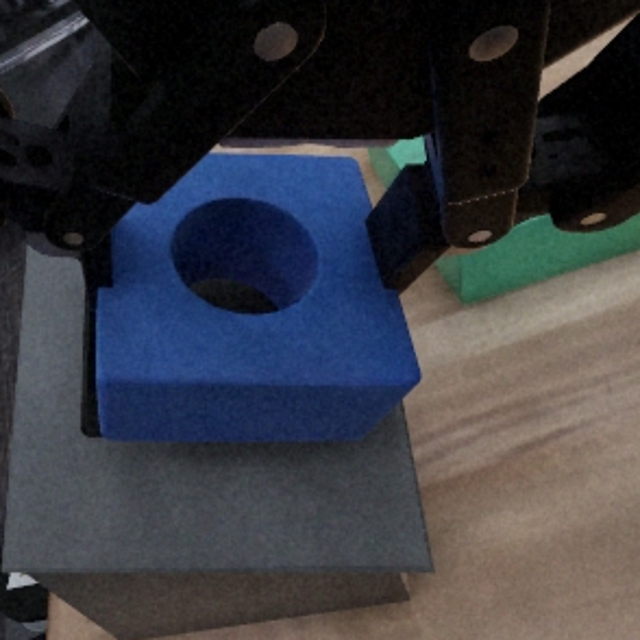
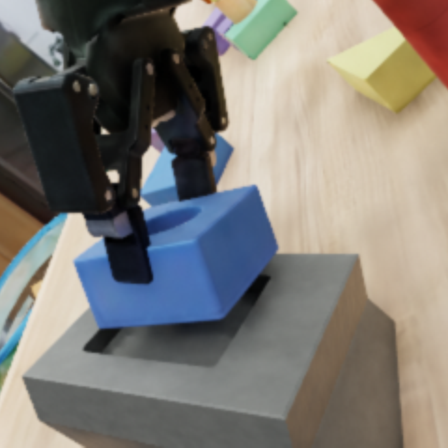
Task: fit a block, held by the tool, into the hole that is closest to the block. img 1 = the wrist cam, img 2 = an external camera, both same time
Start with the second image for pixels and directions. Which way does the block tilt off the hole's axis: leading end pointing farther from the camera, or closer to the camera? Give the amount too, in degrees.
9 degrees closer
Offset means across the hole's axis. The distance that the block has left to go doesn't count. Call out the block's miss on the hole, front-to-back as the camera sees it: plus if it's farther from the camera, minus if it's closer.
+2.3 mm
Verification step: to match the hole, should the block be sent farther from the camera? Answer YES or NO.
NO
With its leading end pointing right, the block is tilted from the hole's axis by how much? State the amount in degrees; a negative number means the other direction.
4
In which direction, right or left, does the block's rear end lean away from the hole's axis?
Left
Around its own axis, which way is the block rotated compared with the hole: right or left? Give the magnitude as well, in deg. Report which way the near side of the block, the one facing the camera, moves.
0 degrees
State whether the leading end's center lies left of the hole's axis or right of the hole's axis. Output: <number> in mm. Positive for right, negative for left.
9.8
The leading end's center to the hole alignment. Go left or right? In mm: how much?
9.8 mm left
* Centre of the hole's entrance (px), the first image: (196,323)
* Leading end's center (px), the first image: (222,328)
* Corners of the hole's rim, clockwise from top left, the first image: (86,231), (299,222), (327,433), (79,438)
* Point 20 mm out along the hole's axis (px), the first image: (198,297)
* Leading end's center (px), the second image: (190,288)
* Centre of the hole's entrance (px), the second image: (178,312)
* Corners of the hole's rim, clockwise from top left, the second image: (152,271), (272,275), (214,368), (78,351)
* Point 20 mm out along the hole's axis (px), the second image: (168,278)
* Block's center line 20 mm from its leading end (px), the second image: (177,253)
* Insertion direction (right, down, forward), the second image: [0.27, 0.92, 0.27]
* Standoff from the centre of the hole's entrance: 10.1 mm
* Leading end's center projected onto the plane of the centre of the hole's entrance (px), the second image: (195,304)
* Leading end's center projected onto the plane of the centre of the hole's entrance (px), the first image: (220,340)
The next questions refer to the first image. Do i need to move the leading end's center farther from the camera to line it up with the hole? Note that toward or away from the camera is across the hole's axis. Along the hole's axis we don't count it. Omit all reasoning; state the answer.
Yes
